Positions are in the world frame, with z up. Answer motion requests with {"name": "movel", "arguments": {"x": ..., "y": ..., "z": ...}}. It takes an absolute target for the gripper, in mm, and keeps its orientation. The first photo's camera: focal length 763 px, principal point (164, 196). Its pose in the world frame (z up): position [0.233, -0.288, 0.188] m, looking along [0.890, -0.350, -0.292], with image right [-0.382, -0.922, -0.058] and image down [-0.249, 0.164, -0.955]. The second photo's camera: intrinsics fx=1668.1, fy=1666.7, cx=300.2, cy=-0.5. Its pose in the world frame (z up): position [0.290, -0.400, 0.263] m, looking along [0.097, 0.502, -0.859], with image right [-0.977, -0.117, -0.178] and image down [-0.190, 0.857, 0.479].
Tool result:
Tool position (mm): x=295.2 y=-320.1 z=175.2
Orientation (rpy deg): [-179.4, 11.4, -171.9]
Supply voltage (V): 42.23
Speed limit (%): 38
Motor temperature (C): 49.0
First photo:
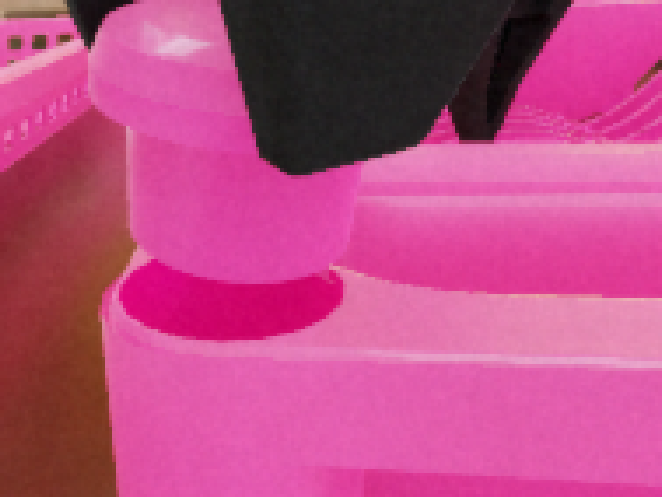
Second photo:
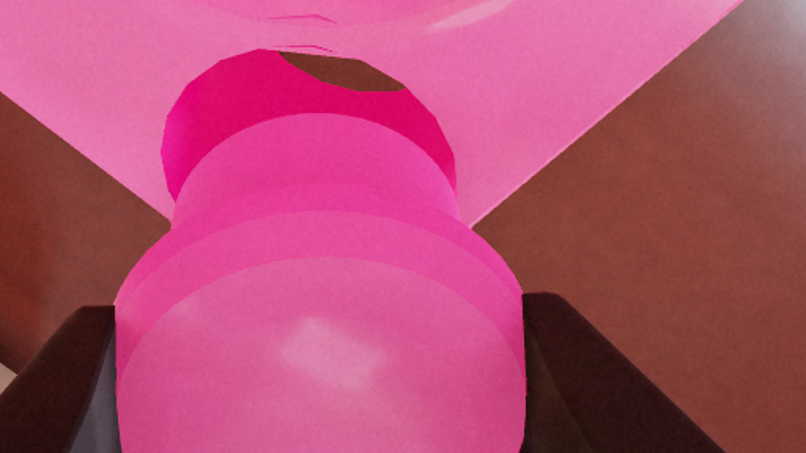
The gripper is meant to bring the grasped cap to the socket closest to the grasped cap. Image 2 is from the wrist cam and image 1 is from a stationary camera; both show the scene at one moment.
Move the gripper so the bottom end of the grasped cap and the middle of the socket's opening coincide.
{"name": "movel", "arguments": {"x": 297.3, "y": -320.0, "z": 167.4}}
